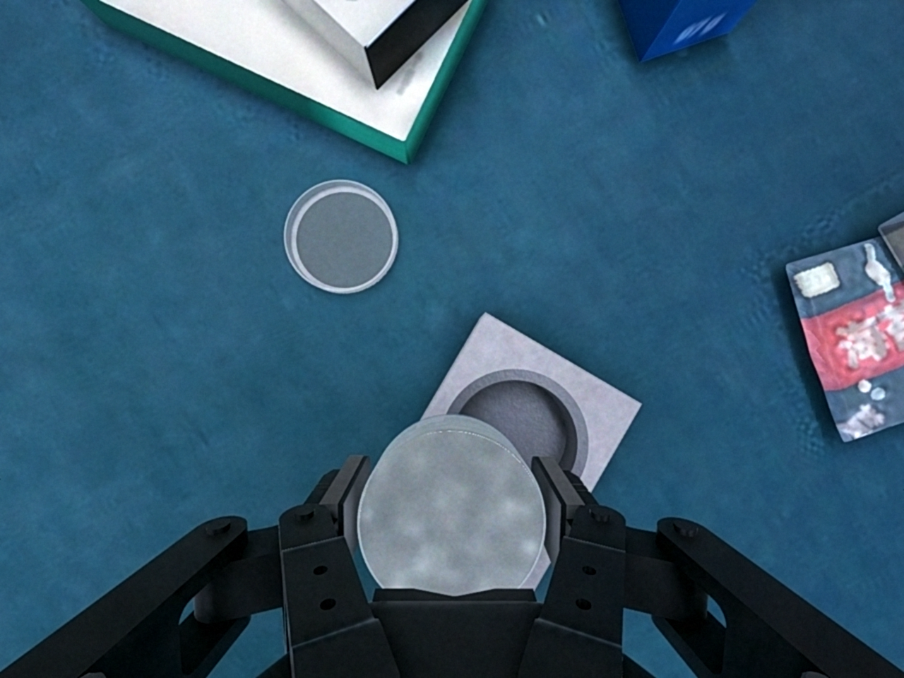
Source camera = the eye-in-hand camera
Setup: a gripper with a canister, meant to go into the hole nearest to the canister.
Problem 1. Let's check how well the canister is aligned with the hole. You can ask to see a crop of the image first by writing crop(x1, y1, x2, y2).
crop(230, 270, 630, 670)
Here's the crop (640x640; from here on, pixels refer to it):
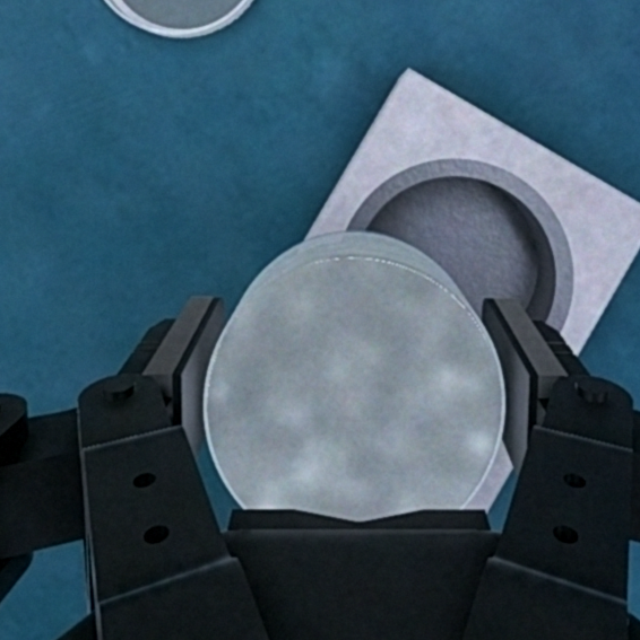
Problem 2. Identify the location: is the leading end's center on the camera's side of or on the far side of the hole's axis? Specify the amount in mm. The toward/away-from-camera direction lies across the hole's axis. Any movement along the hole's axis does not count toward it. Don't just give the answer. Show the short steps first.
Leading end at (352, 348), hole at (454, 277)
Gap along the axis ≈ 32.2 mm
Pushed straight in, it lands at (353, 309)
Its miss has a component of 2.6 px away from the camera
Scale that way ≈ 3.52 px/mm
Offset = 2.6 / 3.52 = 0.7 mm
Final answer: 0.7 mm to the far side
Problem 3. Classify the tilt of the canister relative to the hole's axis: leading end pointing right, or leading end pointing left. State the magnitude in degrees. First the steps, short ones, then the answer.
Leading end at (352, 348)
30 mm back along its center line: (355, 405)
If it were straight, that would be at (352, 404)
The difference has a component of 2.5 px right
At about 5.31 px/mm, that's 2.5 / 5.31 = 0.5 mm
Its back end leans asin(0.5 / 30) = 1° that way, so its leading end points left
Final answer: 1° left
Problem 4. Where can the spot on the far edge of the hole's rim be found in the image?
(483, 375)
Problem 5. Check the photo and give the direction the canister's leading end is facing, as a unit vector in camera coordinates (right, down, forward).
[-0.02, 0.02, 1.00]
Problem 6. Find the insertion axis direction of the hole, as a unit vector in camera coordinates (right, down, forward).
[0.00, 0.02, 1.00]
